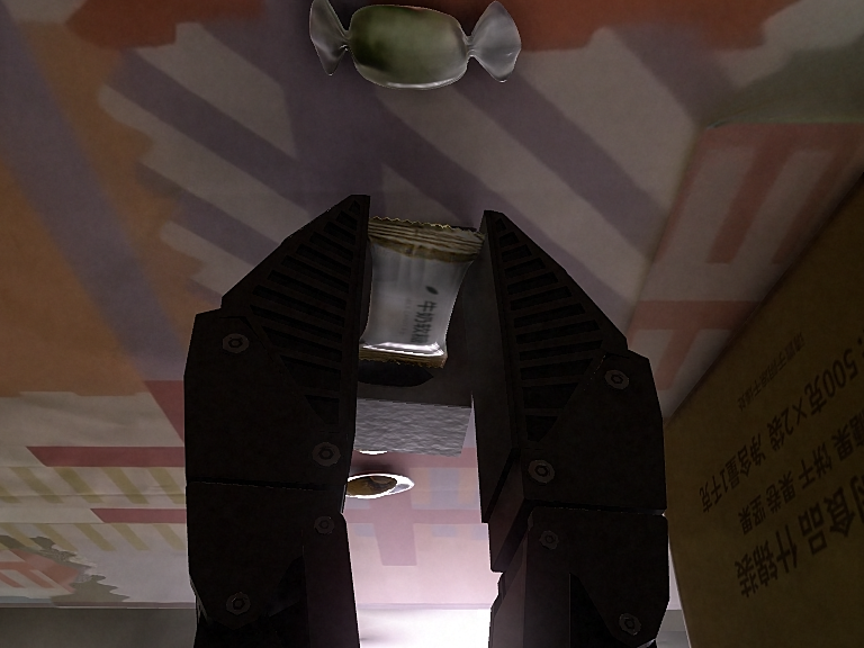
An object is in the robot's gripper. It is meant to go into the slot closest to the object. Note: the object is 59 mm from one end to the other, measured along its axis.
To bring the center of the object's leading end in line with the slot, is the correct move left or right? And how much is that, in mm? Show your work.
Leading end at (398, 363), slot at (387, 372)
Gap along the axis ≈ 2.1 mm
Pushed straight in, it lands at (398, 367)
Its miss has a component of 10.3 px right
Scale that way ≈ 3.55 px/mm
Offset = 10.3 / 3.55 = 2.9 mm
=> 2.9 mm left
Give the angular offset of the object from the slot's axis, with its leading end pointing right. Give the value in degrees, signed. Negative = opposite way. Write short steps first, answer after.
Leading end at (398, 363)
50 mm back along its center line: (421, 246)
If it were straight, that would be at (406, 247)
The difference has a component of 15.2 px right
At about 4.42 px/mm, that's 15.2 / 4.42 = 3.4 mm
Its rear end leans asin(3.4 / 50) = 4° that way, so its leading end points left
=> -4
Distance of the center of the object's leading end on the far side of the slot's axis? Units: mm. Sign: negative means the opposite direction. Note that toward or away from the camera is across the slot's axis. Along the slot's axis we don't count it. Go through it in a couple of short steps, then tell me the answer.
Leading end at (398, 363), slot at (387, 372)
Gap along the axis ≈ 2.1 mm
Pushed straight in, it lands at (398, 367)
Its miss has a component of 5.7 px to the far side
Scale that way ≈ 3.05 px/mm
Offset = 5.7 / 3.05 = 1.9 mm
=> 1.9
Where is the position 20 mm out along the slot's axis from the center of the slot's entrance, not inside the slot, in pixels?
(389, 332)
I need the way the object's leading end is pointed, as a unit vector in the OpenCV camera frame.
[-0.14, 0.57, 0.81]
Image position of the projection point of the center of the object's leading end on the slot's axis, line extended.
(388, 368)
